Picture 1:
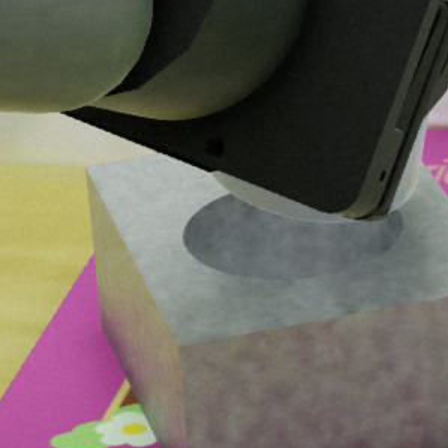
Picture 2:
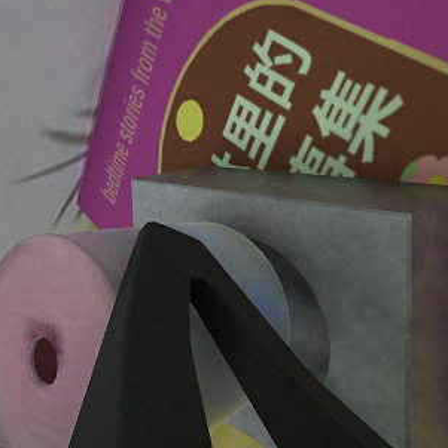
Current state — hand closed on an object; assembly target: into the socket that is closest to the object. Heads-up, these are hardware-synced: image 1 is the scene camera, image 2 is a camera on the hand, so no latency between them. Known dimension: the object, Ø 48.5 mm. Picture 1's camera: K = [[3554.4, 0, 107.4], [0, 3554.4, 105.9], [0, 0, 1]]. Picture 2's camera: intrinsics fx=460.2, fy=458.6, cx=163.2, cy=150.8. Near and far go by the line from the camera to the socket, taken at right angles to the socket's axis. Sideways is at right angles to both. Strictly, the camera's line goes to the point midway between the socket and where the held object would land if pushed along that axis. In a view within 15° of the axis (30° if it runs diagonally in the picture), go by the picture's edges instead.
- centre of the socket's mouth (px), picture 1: (292, 228)
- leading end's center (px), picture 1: (308, 168)
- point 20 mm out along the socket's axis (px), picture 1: (286, 147)
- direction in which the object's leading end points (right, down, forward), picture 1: [-0.12, 0.87, 0.49]
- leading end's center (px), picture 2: (209, 310)
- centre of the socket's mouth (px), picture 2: (249, 320)
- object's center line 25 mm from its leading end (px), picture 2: (149, 328)
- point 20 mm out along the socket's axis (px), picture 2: (202, 347)
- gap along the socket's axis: 11.7 mm
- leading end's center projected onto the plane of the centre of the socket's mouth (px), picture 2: (235, 297)
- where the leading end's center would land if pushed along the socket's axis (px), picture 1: (312, 215)
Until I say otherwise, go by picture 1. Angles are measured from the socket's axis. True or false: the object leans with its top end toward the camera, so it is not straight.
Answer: True
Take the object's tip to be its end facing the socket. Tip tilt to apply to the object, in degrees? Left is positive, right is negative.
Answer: -12°
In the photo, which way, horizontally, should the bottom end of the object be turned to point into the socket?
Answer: Right
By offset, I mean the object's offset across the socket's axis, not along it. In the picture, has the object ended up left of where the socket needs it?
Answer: No
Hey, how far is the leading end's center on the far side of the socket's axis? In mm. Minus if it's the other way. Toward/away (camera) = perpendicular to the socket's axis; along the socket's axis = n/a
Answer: 5.9
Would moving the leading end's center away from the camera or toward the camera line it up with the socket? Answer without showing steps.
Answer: toward
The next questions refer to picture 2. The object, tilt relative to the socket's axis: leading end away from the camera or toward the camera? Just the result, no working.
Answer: away
